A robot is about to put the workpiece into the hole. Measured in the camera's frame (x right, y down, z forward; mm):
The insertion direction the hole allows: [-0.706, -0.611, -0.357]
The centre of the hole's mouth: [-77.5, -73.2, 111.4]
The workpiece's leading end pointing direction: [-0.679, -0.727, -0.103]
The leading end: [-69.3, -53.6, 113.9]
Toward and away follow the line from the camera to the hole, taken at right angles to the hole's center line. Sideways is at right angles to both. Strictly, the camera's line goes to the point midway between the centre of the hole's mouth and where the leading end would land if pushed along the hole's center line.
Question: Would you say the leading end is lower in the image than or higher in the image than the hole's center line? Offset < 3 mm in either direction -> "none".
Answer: lower

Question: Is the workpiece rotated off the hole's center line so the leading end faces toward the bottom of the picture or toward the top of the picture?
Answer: up

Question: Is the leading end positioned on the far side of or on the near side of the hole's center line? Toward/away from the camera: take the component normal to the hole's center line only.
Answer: near side

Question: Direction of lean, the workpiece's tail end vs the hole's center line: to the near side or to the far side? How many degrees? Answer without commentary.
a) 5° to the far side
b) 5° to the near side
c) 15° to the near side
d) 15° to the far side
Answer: c
